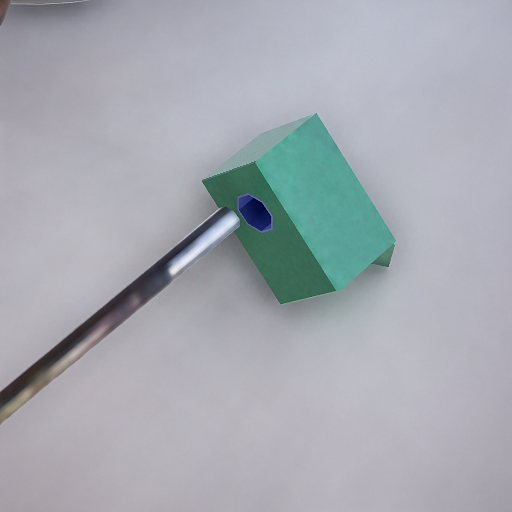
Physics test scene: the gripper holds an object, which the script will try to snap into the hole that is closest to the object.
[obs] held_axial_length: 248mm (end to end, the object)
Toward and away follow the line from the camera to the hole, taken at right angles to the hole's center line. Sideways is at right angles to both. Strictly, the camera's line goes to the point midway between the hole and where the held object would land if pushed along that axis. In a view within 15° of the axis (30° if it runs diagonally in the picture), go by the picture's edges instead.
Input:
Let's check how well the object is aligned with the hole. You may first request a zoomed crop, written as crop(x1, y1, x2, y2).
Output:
crop(170, 170, 300, 300)
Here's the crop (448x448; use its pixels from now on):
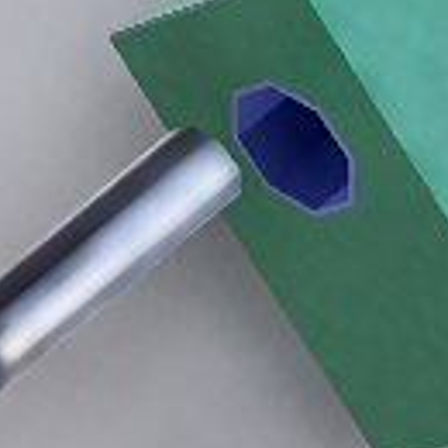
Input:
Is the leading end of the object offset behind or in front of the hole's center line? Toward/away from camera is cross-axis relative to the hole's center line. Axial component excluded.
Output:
behind
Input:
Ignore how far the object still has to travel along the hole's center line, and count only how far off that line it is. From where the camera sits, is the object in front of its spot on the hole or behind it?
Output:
behind
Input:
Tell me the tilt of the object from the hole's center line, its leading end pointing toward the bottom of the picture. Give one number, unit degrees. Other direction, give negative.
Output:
0
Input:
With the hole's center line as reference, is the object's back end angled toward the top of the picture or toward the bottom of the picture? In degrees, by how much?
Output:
0°
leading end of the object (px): (209, 159)
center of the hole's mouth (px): (292, 148)
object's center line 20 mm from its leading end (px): (50, 290)
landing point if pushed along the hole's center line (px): (260, 117)
